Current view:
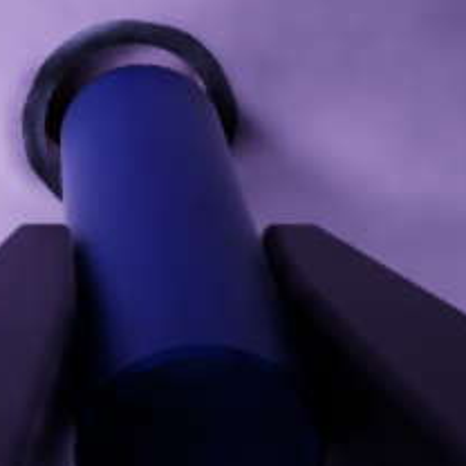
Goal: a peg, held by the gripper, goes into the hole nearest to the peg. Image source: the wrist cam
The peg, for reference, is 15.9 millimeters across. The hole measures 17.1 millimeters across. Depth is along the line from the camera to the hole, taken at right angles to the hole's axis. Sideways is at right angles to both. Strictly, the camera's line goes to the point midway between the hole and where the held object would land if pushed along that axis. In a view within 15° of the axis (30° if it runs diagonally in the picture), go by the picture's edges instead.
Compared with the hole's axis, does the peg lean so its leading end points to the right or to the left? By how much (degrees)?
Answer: Right, 5°

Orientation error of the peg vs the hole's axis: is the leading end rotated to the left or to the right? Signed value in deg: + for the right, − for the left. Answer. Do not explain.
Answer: 5
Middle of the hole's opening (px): (128, 124)
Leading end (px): (140, 137)
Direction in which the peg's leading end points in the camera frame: [0.02, -0.28, 0.96]
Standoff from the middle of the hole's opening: 3 mm
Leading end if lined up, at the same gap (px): (133, 136)
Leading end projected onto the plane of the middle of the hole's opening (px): (135, 125)
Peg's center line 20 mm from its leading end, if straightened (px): (176, 229)
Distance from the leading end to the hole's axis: 1 mm
